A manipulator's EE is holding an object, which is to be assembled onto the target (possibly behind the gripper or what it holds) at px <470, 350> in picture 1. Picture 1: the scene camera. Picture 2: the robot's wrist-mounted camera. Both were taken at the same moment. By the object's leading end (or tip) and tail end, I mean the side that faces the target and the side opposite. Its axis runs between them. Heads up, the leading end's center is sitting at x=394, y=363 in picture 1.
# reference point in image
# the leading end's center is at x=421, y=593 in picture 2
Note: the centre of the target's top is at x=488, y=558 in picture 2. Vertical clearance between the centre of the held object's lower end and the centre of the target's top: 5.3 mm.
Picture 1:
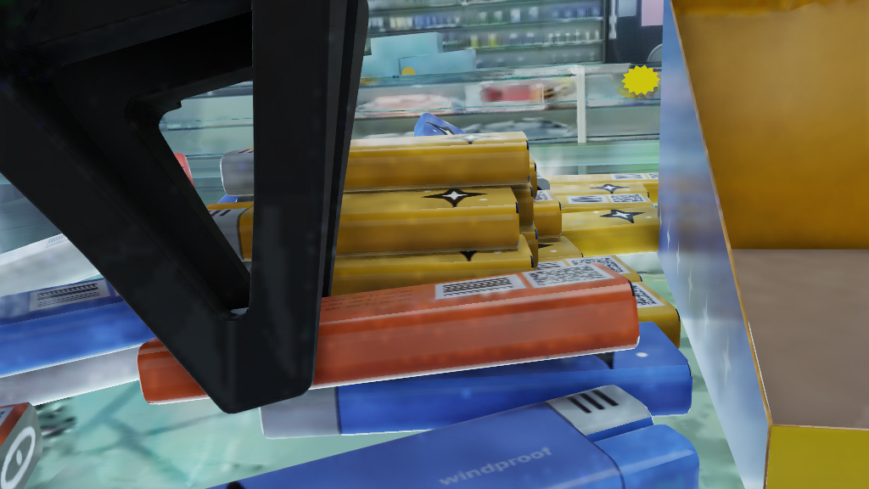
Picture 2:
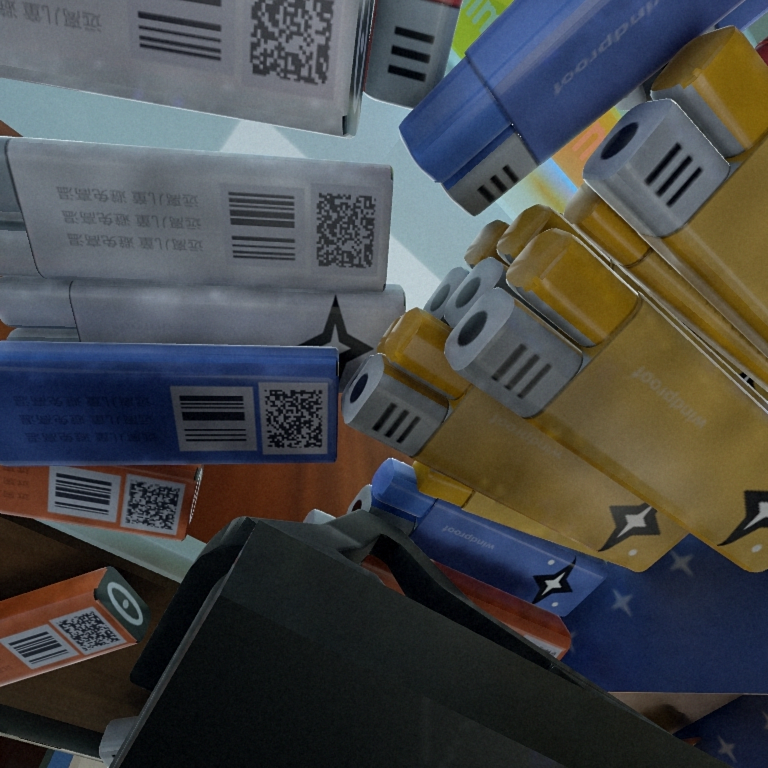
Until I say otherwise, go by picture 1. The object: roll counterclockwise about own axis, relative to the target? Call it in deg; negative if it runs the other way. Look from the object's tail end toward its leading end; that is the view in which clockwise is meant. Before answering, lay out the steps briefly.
Across its leading end, its midline runs from x=168, y=391 to x=621, y=334
Matched to the target, that would run from x=169, y=391 to x=621, y=334
So it's rolled about 0°
So: 0
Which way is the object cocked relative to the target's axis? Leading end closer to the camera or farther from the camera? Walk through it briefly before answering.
If it were straight, the object would be seen about 65° from end-on
It's seen about 74° from end-on
Its tail end leans 74 - 65 = 9° farther from the camera, so its leading end points closer to the camera
So: closer
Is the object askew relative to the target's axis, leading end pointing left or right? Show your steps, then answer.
Leading end at x=394, y=363
10 mm back along its center line: x=386, y=309
If it were straight, that would be at x=390, y=310
The difference has a component of 3.9 px left
At about 5.65 px/mm, that's 3.9 / 5.65 = 0.7 mm
Its tail end leans asin(0.7 / 10) = 4° that way, so its leading end points right
So: right
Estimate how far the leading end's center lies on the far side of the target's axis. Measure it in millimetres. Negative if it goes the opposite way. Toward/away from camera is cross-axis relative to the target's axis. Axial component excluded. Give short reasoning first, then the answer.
Picture 1: leading end at x=394, y=363, target at x=470, y=350
Picture 2: leading end at x=421, y=593, target at x=488, y=558
Let g be the gap along the axis, d the offset away from picture 1's camera, and s the offset to the right in picture 1
s ≈ -14.7 mm
In picture 1 it looks -1.8 mm out along the axis: 0.91 g + 0.4 d + 0.02 s = -1.8
In picture 2 it looks -21.4 mm across the axis (right is positive): 0.79 d + 0.61 s = -21.4
Solving: g = 5.3 mm, d = -15.7 mm
So: -15.7
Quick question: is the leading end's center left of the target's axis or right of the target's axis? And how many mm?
14.7 mm left
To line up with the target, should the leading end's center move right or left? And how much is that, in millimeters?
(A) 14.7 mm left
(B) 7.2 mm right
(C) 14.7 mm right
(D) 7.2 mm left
C
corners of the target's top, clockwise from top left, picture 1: x=279, y=339, x=653, y=317, x=694, y=362, x=254, y=388
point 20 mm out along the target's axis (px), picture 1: x=465, y=256
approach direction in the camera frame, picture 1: [0.06, 0.96, 0.26]
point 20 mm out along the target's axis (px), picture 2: x=512, y=619
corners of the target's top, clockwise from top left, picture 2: x=392, y=477, x=612, y=574, x=563, y=620, x=346, y=538
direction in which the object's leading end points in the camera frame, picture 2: [-0.12, -0.29, 0.95]
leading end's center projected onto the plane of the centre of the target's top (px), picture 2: x=418, y=578
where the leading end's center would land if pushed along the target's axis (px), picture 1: x=396, y=390
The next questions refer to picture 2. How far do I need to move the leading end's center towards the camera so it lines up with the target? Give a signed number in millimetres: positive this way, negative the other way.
0.0
